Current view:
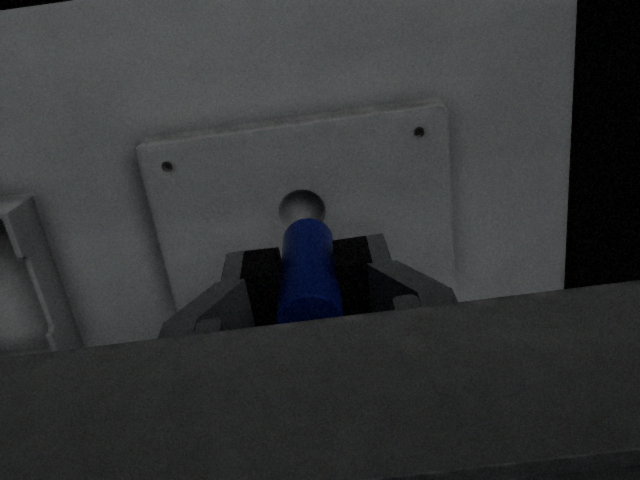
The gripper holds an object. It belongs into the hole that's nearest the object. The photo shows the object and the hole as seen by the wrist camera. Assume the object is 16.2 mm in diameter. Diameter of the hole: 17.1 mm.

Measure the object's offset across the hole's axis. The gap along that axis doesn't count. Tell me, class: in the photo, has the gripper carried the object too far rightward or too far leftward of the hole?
It has carried it too far rightward.
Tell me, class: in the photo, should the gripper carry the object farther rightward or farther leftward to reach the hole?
It should carry it farther leftward.
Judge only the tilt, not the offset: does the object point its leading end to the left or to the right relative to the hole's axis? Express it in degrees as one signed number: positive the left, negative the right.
-1
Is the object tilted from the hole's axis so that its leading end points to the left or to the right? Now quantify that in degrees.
right, 1 degree
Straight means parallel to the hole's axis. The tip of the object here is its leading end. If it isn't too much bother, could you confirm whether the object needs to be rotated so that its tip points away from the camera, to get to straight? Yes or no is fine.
Yes
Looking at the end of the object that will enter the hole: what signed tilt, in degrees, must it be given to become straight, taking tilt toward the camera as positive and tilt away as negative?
-2°
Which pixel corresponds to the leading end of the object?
[308, 241]
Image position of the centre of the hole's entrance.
[302, 212]
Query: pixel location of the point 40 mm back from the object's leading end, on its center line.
[310, 305]
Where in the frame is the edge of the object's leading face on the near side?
[307, 217]
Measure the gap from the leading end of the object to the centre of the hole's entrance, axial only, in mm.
29 mm
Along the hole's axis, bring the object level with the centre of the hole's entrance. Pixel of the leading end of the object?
[306, 212]
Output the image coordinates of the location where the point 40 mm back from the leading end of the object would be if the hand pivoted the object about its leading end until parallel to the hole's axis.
[311, 299]
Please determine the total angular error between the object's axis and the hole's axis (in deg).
2 degrees
